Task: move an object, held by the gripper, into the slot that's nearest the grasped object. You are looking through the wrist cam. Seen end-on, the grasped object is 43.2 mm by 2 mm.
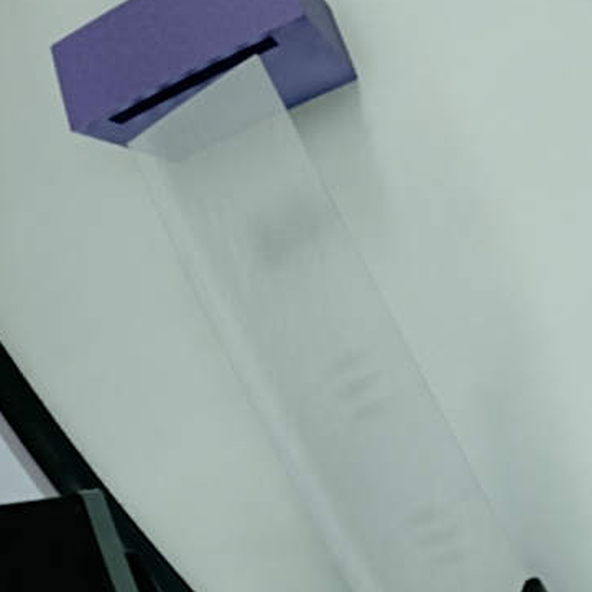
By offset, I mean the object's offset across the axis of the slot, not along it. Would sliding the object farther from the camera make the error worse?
Yes

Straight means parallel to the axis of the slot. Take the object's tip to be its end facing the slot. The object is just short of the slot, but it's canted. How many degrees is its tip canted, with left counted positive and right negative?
+7°

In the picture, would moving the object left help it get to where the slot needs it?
No

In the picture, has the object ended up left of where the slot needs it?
Yes

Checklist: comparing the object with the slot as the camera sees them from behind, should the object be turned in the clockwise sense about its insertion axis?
Yes

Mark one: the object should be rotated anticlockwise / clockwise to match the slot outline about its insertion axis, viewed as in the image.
clockwise

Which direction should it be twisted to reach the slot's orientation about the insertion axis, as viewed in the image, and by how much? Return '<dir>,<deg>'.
clockwise,4
